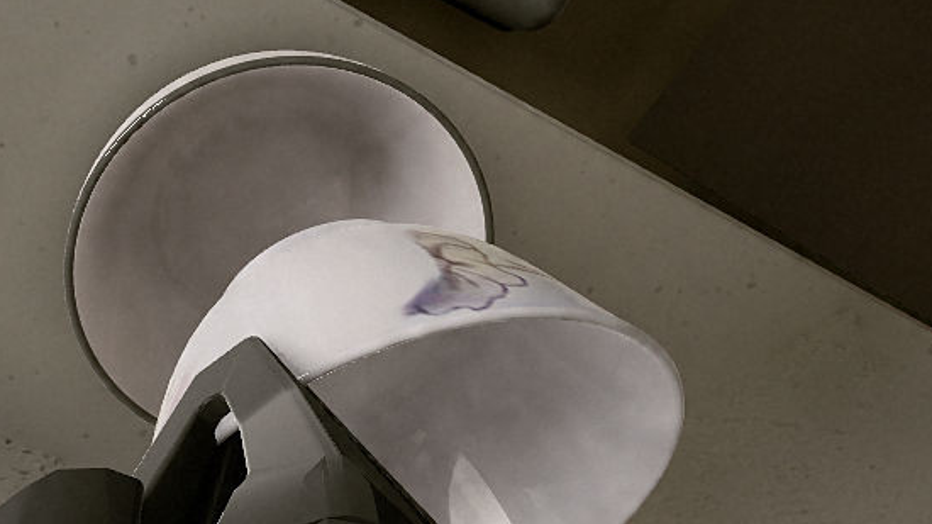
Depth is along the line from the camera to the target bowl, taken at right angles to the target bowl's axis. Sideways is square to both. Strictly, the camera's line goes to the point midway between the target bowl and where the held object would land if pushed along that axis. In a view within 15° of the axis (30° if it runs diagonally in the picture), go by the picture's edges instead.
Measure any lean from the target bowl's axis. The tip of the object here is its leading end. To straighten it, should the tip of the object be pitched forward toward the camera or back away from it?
The tip should be pitched back away from the camera.

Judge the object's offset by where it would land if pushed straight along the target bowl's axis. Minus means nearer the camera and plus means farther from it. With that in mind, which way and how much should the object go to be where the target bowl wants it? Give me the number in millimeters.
-7.2 mm

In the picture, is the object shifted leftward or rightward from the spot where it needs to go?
It's shifted rightward.

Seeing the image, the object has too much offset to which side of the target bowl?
The right

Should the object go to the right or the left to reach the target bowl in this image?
The left
